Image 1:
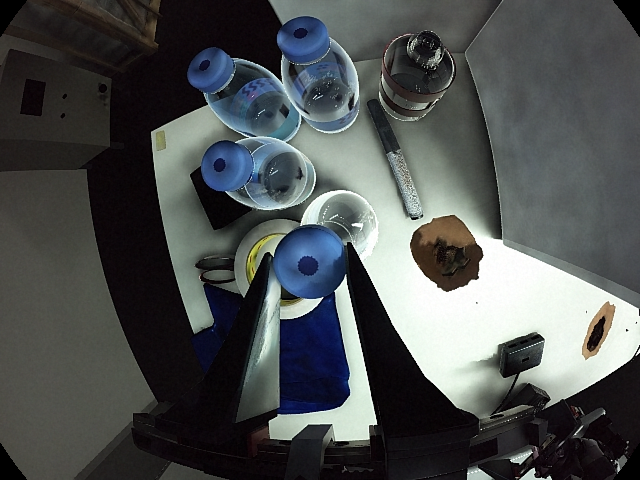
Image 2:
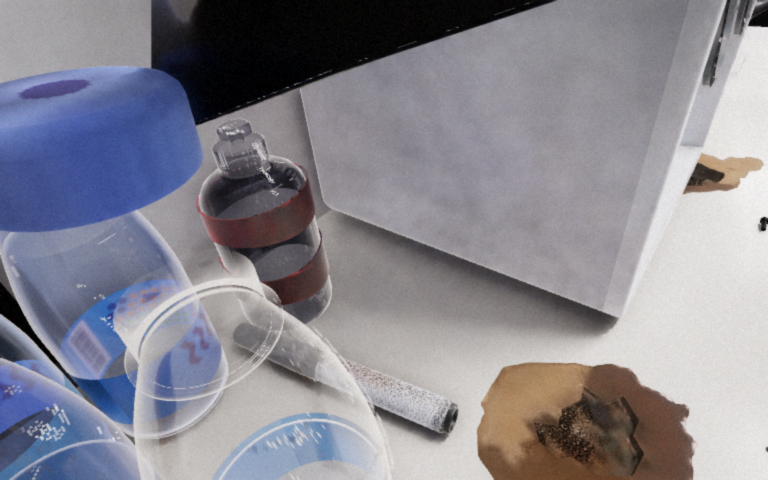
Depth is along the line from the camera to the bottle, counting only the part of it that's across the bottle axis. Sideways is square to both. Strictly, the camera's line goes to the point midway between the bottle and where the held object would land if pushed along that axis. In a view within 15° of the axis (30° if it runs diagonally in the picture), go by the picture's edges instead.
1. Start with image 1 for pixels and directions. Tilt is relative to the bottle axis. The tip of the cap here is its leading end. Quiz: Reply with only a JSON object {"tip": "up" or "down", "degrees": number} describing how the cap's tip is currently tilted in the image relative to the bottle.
{"tip": "up", "degrees": 2}
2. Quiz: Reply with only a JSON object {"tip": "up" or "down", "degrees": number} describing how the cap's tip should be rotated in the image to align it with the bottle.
{"tip": "down", "degrees": 2}
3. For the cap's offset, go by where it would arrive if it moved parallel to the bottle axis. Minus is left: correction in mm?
3.8 mm
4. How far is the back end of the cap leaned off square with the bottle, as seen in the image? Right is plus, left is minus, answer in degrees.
4°
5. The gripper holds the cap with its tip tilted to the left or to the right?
The tip is tilted to the left.
